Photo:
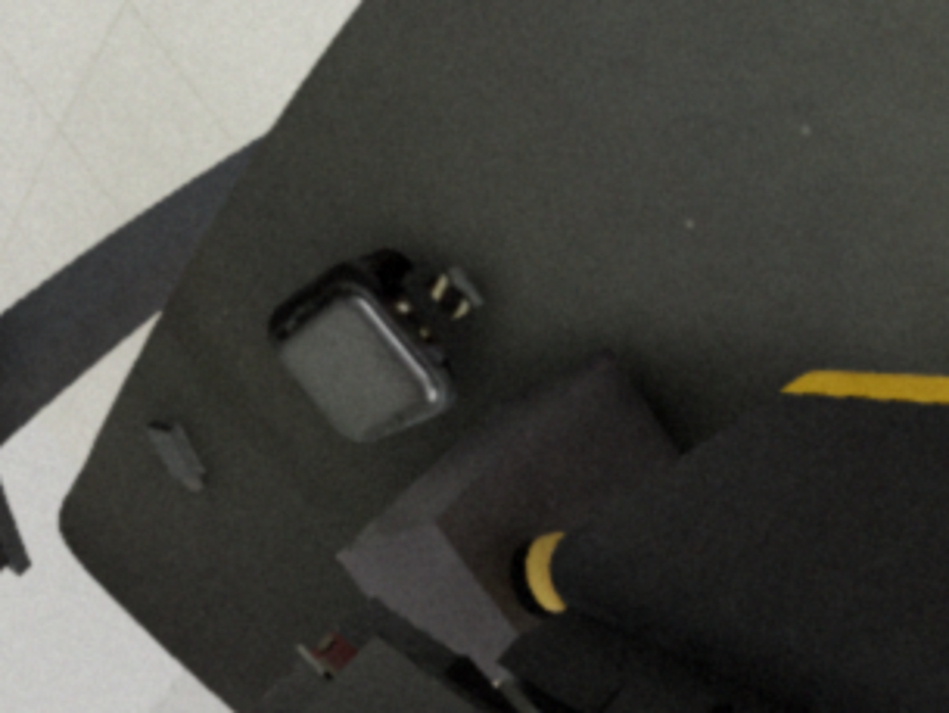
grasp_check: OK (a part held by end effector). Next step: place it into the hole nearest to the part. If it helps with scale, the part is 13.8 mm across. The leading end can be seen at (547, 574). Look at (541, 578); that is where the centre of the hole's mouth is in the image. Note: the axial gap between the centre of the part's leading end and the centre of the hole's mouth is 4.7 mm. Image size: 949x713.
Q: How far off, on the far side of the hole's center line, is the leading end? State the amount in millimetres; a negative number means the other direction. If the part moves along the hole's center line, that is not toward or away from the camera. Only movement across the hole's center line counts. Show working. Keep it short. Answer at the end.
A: Leading end at (547, 574), hole at (541, 578)
Gap along the axis ≈ 4.7 mm
Pushed straight in, it lands at (530, 578)
Its miss has a component of 10.7 px nearer to the camera
Scale that way ≈ 3.97 px/mm
Offset = 10.7 / 3.97 = 2.7 mm
Answer: -2.7

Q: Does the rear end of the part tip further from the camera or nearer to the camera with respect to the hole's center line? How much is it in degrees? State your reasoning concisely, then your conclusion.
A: If it were straight, the part would be seen about 43° from end-on
It's seen about 52° from end-on
Its rear end leans 52 - 43 = 9° further from the camera, so its leading end points nearer to the camera
Answer: 9° further
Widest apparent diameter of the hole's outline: 82 px
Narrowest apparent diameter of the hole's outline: 60 px
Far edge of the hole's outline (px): (570, 571)
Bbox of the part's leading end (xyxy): [522, 536, 571, 611]
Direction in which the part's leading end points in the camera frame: [-0.83, 0.25, 0.49]
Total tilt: 9°
